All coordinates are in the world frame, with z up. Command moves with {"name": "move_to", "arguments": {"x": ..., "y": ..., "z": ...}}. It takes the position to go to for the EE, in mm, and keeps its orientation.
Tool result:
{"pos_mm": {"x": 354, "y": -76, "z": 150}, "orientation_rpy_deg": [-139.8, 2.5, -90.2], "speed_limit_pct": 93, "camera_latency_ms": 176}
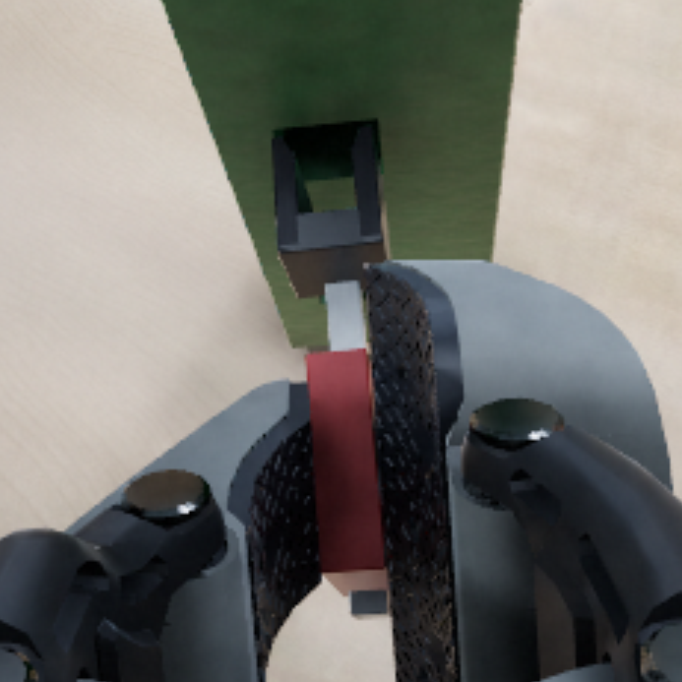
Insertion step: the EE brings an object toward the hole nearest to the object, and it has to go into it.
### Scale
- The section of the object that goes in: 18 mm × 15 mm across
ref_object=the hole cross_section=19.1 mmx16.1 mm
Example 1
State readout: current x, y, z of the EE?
{"x": 354, "y": -76, "z": 150}
